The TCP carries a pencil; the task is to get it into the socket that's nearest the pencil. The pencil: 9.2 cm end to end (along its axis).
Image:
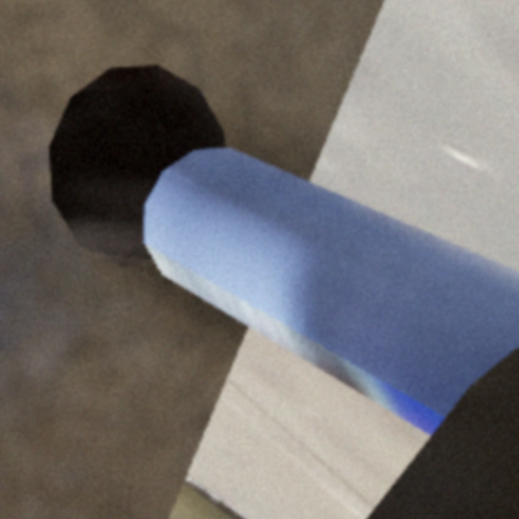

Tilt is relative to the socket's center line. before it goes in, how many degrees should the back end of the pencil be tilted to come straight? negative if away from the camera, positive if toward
-6.4°
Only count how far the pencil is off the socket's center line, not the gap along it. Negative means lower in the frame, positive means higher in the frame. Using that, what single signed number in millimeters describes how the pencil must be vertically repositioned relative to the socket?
+2.8 mm
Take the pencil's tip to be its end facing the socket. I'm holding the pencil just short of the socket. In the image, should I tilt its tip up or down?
Down
